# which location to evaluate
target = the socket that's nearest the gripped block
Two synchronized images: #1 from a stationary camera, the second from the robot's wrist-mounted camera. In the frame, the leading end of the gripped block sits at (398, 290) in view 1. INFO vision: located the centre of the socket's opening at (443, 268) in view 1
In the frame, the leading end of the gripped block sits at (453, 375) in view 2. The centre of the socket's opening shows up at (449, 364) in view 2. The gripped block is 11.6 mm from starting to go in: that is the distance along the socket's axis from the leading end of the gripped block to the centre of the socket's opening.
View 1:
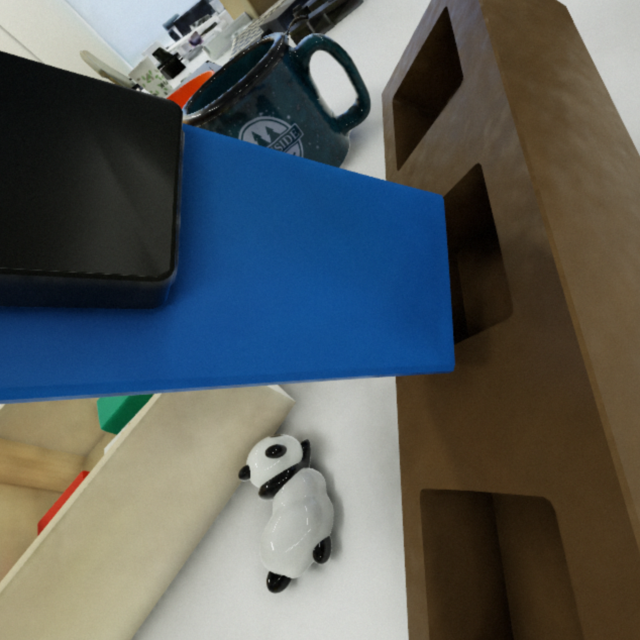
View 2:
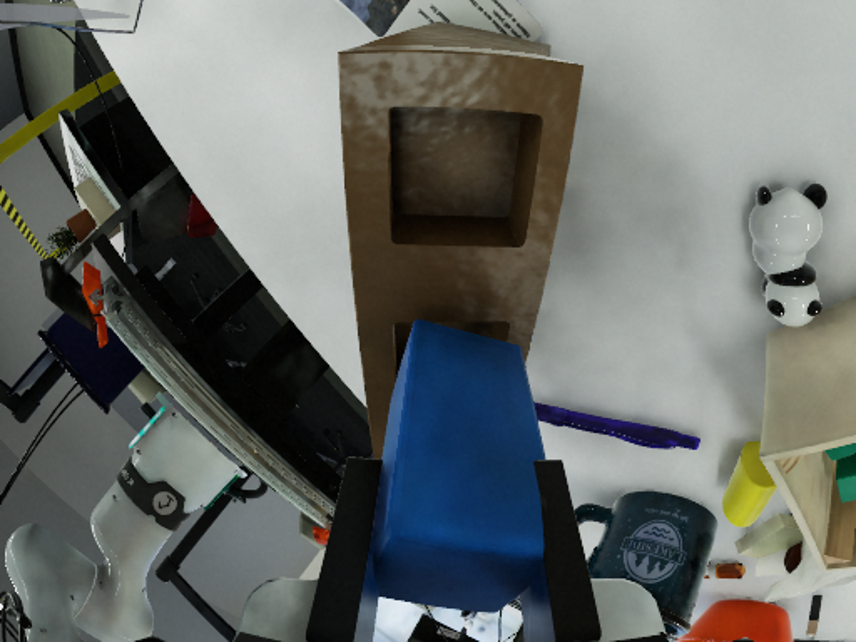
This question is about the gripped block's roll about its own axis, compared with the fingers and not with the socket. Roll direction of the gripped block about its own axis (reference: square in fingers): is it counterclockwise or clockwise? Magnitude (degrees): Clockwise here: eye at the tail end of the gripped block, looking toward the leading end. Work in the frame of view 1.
clockwise, 15°
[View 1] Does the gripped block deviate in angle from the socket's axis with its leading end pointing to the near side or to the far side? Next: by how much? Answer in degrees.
far side, 9°
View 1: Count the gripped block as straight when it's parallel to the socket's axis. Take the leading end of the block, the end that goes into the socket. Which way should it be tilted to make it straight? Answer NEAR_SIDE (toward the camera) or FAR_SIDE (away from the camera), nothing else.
NEAR_SIDE
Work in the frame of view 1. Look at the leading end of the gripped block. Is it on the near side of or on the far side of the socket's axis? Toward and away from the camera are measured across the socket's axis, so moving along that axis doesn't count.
near side
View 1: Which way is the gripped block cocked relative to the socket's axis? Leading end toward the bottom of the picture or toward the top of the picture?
up
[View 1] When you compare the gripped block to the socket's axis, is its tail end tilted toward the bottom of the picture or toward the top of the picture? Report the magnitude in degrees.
down, 4°
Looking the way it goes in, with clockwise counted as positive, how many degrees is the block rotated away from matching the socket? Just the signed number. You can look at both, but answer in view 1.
+14
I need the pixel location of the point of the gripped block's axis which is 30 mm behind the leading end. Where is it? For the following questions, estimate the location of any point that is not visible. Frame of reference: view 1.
(235, 275)
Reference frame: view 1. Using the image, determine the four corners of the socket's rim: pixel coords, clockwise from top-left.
(480, 155), (515, 315), (410, 367), (401, 240)
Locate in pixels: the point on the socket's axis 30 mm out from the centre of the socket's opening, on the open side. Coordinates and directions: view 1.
(307, 238)
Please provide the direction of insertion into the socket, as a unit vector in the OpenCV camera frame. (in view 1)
[0.90, 0.18, 0.40]
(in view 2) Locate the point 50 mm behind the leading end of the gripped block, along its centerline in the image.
(454, 537)
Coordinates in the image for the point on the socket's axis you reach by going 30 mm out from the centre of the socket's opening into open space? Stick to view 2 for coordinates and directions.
(459, 445)
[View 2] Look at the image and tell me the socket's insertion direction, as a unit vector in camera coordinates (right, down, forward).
[-0.06, -0.63, 0.77]
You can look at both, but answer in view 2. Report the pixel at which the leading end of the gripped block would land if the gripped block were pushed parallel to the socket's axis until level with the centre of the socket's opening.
(449, 347)
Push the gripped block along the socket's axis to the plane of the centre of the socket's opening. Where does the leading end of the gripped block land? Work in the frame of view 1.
(448, 299)
